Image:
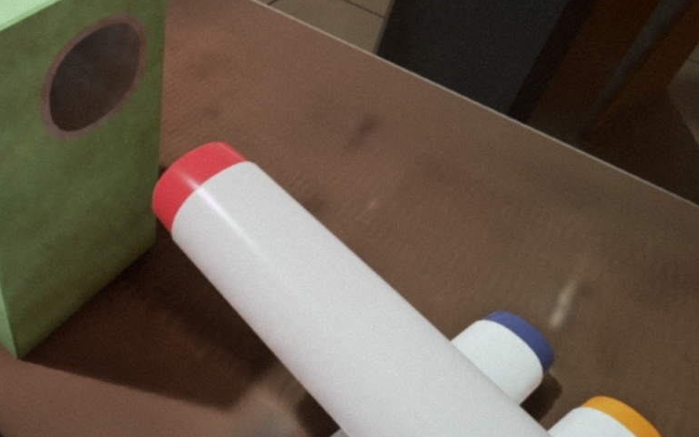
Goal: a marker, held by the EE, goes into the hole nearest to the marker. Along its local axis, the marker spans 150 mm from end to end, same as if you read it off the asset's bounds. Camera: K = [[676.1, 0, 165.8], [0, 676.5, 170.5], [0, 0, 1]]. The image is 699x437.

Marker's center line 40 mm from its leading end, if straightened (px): [451, 349]
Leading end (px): [188, 175]
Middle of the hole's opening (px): [96, 78]

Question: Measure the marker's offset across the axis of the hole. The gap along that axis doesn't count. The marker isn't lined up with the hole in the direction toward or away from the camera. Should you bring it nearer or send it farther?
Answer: Nearer

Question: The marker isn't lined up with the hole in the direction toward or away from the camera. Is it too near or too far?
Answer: Too far

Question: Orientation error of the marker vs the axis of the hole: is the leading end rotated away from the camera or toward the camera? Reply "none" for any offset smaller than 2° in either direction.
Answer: none
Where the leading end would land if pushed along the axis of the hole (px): [84, 107]

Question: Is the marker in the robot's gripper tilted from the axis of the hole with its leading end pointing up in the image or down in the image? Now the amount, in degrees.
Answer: Up, 11°
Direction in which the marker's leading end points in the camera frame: [-0.63, -0.64, 0.44]
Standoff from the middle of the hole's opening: 21.2 mm
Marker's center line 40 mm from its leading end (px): [410, 399]
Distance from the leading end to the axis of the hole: 5.0 mm
